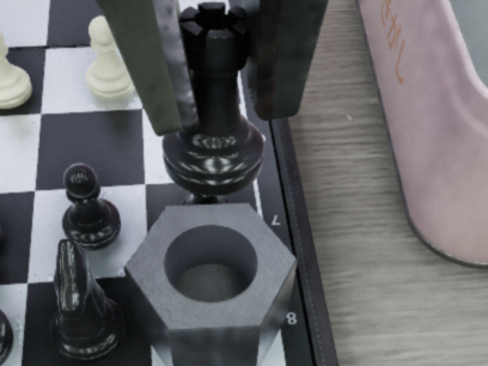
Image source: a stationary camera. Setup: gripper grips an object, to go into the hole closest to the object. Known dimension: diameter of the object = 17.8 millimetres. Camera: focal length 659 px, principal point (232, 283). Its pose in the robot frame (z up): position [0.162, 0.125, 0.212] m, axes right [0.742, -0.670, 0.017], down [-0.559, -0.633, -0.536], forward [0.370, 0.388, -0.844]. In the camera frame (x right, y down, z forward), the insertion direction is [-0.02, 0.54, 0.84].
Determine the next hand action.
Swing the object's tail end 9 degrees to the near side, pivoting on its bottom. Move the object 0.26 cm to the far side. Then guide it straight in.
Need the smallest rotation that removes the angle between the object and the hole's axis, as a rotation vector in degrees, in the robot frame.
[6, -7, 0]
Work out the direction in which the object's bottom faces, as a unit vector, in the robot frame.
[-0.12, -0.10, -0.99]
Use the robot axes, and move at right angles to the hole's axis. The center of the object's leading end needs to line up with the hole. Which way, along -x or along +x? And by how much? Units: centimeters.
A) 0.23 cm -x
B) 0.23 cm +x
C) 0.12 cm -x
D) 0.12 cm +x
D
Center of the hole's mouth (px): (210, 262)
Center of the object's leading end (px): (212, 165)
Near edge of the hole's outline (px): (211, 302)
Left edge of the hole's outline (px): (163, 262)
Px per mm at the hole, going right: 4.5
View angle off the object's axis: 52 degrees
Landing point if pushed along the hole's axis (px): (214, 271)
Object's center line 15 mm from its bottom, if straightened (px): (212, 100)
